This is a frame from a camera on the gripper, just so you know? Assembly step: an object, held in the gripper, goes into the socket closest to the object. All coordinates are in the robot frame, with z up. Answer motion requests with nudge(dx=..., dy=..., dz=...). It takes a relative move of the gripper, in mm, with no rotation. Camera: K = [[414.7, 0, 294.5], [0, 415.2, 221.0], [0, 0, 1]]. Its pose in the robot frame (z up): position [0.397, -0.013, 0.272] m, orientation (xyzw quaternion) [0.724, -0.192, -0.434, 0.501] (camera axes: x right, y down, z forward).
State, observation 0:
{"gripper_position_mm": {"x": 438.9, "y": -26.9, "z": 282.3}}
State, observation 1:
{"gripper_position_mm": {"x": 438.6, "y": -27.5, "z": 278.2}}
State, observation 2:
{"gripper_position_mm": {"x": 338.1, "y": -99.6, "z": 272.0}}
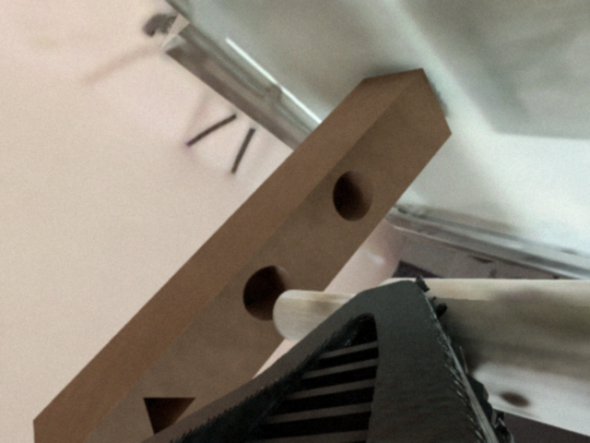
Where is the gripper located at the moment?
{"x": 338.1, "y": -99.6, "z": 272.0}
